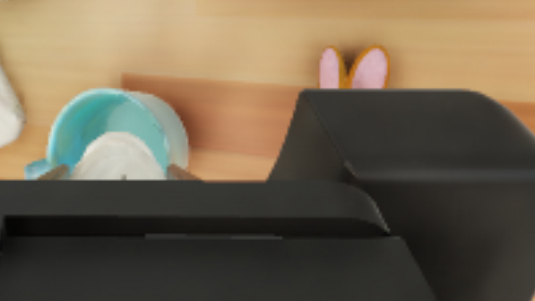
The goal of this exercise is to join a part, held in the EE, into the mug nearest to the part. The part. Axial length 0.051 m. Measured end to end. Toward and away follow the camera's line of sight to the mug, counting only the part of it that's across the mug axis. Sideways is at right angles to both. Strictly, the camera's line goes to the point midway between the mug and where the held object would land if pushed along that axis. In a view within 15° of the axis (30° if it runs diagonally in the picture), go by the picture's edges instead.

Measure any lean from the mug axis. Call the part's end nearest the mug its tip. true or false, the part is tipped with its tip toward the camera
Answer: false
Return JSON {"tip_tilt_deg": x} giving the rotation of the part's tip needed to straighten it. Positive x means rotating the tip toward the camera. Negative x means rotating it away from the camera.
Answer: {"tip_tilt_deg": 26}
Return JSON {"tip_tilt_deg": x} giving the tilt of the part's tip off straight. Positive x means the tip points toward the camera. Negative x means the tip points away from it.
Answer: {"tip_tilt_deg": -26}
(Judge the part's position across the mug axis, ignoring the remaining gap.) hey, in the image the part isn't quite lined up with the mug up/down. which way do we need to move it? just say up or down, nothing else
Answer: up
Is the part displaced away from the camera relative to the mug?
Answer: No
